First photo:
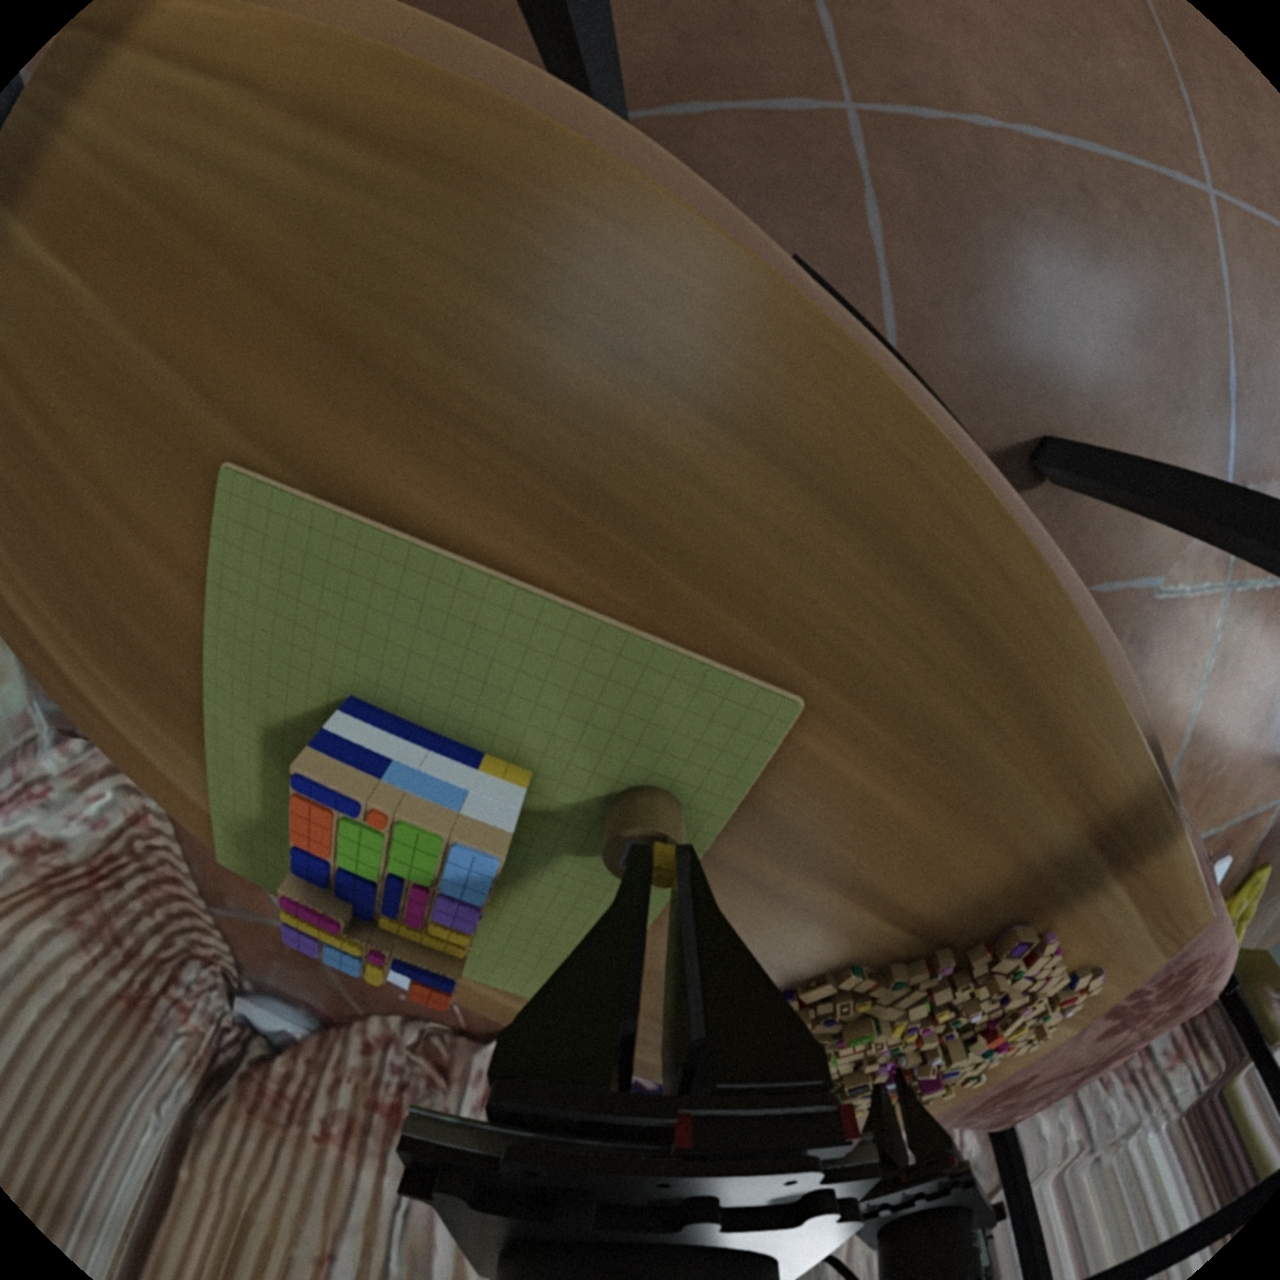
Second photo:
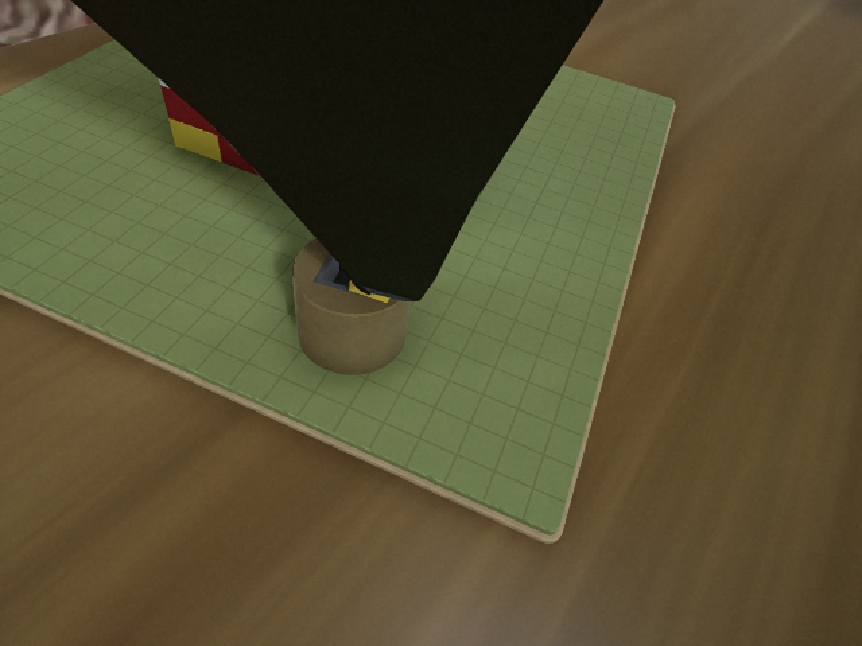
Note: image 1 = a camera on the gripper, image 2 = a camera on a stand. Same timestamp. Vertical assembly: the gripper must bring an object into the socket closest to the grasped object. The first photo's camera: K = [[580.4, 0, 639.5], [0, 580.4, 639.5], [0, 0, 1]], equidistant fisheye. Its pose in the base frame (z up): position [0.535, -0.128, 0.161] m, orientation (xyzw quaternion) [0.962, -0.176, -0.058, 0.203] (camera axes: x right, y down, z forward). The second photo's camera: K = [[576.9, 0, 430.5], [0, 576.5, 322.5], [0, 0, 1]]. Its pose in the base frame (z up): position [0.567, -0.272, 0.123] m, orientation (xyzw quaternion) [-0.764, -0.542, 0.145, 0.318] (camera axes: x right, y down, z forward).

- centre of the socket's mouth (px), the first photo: [643, 858]
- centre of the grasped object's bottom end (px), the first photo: [663, 853]
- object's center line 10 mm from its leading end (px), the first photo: [662, 878]
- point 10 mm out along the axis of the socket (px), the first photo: [642, 882]
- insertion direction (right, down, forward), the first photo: [0.04, -0.41, 0.91]
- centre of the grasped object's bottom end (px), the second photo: [375, 283]
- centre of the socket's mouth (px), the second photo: [354, 269]
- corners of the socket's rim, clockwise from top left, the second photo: [339, 246], [385, 259], [370, 292], [321, 279]
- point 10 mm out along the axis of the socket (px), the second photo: [355, 232]
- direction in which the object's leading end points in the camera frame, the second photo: [-0.13, 0.65, 0.75]
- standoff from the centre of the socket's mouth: 2 mm
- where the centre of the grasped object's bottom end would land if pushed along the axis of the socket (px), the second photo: [375, 291]
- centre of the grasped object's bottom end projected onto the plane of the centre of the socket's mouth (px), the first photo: [663, 848]

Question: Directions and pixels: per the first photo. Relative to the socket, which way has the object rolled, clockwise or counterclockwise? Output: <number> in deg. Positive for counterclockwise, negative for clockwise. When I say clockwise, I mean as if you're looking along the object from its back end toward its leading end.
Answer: -3

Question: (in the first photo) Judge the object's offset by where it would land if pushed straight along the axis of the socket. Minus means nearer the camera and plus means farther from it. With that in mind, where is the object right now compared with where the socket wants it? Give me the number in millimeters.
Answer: -5 mm

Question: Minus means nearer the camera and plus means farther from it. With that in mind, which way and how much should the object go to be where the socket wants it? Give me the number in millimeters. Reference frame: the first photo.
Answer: +5 mm

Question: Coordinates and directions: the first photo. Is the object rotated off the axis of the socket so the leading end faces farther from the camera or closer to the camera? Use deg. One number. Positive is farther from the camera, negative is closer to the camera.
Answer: 0

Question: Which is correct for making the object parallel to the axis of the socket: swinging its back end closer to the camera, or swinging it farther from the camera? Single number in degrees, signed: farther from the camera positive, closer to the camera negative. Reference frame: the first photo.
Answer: 0

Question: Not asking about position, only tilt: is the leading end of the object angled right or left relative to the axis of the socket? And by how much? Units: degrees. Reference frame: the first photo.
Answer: 1 degree right
